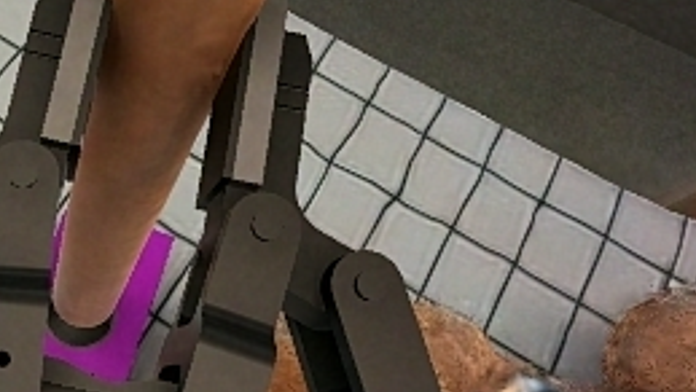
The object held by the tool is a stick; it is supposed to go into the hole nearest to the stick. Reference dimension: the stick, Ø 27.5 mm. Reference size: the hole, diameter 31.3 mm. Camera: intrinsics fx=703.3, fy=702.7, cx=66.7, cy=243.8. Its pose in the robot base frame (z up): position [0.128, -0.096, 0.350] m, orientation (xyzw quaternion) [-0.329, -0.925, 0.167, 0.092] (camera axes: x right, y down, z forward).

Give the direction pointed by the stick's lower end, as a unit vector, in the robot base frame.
[0.00, -0.02, -1.00]
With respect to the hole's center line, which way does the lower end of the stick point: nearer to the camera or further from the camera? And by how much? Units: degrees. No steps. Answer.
0°
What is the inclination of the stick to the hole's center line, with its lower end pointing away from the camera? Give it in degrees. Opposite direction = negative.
0
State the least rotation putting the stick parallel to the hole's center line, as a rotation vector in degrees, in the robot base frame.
[1, 0, 0]
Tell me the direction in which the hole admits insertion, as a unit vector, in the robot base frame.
[0.00, 0.00, -1.00]
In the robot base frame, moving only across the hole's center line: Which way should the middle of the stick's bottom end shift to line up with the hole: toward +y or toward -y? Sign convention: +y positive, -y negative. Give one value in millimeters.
0.2
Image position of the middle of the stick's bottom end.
(83, 297)
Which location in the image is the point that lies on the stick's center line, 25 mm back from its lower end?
(89, 279)
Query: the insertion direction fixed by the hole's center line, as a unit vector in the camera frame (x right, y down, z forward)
[-0.06, 0.37, 0.93]
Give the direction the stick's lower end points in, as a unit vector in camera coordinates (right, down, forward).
[-0.07, 0.36, 0.93]
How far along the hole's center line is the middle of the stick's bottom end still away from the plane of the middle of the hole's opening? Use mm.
Hard to tell from this far: roughly 9 to 43 mm. A closer look would help.
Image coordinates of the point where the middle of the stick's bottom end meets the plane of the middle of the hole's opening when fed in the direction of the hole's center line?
(79, 312)
